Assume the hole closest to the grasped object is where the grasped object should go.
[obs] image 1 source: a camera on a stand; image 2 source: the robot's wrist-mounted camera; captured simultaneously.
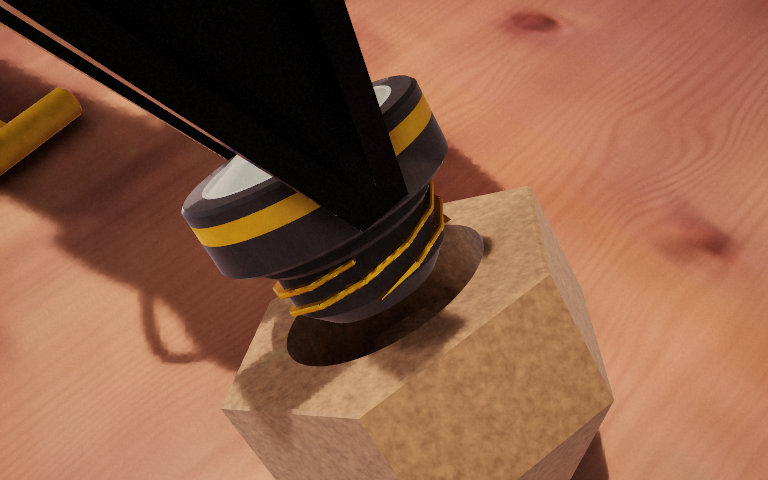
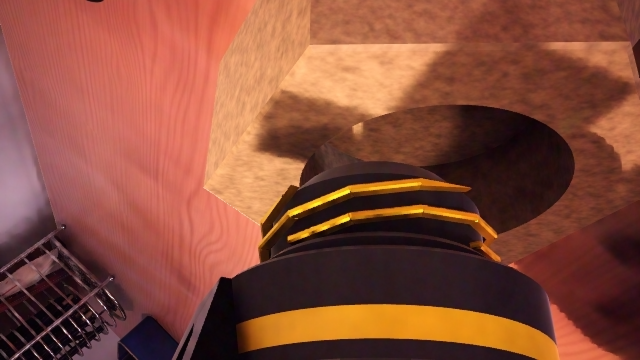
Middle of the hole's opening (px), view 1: (382, 289)
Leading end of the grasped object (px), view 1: (379, 282)
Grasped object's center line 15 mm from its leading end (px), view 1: (345, 224)
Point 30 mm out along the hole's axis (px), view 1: (317, 184)
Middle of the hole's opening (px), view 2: (432, 188)
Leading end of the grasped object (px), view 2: (374, 202)
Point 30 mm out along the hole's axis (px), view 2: (448, 339)
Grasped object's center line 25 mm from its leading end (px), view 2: (377, 342)
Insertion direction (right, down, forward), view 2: [0.01, -0.85, 0.53]
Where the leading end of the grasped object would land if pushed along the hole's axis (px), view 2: (372, 161)
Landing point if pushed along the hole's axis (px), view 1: (398, 313)
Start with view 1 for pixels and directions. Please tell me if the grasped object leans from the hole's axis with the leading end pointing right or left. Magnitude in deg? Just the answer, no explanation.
Left, 1 degree
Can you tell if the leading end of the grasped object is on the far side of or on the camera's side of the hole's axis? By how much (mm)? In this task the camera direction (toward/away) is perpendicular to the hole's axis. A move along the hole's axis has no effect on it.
Camera's side, 16 mm
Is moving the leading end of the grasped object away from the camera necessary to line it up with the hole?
Yes
